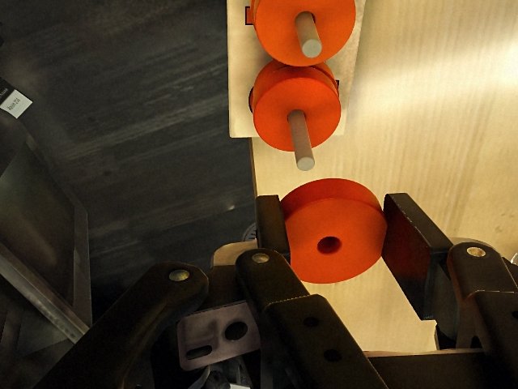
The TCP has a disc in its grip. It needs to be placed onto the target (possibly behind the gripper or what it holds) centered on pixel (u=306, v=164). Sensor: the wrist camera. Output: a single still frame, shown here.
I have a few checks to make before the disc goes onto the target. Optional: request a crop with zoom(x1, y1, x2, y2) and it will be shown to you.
zoom(210, 110, 410, 310)
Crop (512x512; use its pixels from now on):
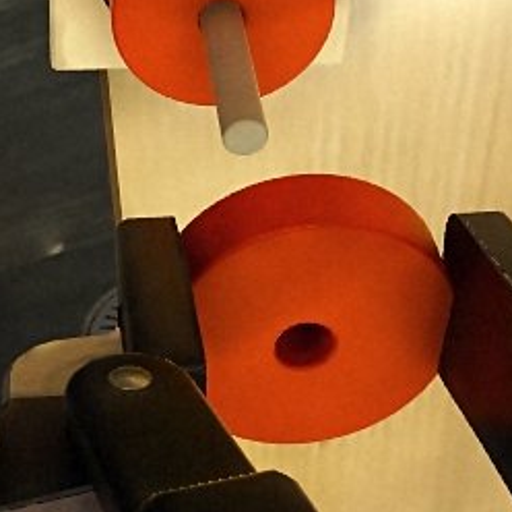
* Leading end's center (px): (295, 287)
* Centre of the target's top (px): (245, 139)
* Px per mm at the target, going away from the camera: 5.3
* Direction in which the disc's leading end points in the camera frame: [-0.07, -0.61, 0.79]
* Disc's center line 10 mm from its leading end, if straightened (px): (308, 346)
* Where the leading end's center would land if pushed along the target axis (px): (261, 136)
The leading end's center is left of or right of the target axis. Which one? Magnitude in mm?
Right, 2.3 mm
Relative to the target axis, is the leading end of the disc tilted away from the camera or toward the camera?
Away
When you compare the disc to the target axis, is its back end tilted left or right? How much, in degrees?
Right, 1°
